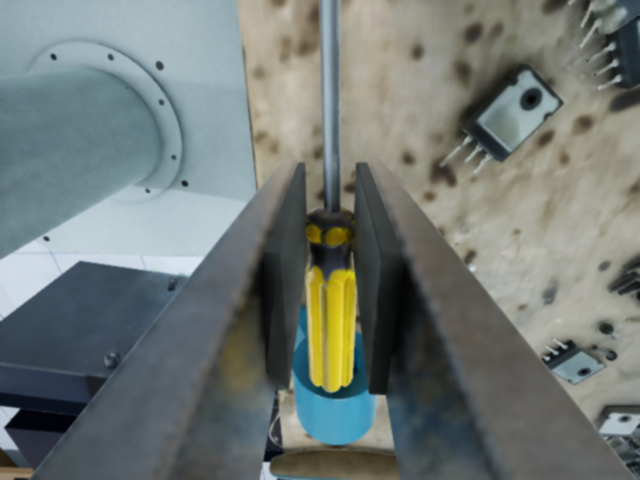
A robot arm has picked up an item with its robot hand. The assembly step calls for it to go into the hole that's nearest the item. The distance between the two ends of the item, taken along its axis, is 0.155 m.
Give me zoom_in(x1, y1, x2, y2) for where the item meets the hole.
zoom_in(140, 170, 450, 480)
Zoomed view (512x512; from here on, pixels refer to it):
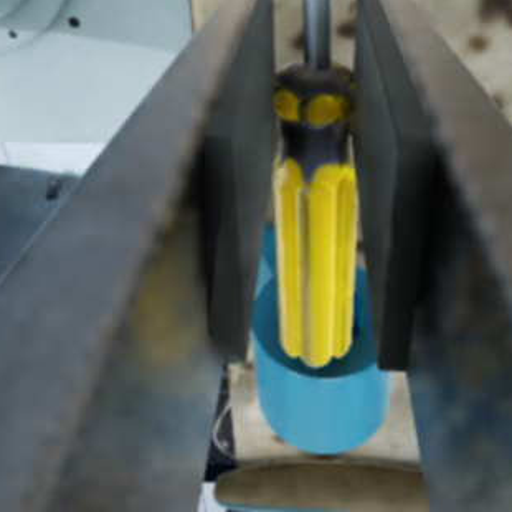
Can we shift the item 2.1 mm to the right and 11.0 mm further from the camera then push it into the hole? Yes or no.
No. Swing the item's rear end 3° nearer to the camera, pivoting on its leading end. Then make that move, and push it straight in.
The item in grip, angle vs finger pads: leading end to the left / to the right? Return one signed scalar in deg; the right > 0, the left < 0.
1
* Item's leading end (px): [315, 339]
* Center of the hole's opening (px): [324, 312]
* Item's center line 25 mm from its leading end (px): [315, 257]
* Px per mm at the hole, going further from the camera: 3.2
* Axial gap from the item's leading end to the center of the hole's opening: 3.6 mm
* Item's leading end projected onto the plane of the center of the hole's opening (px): [315, 349]
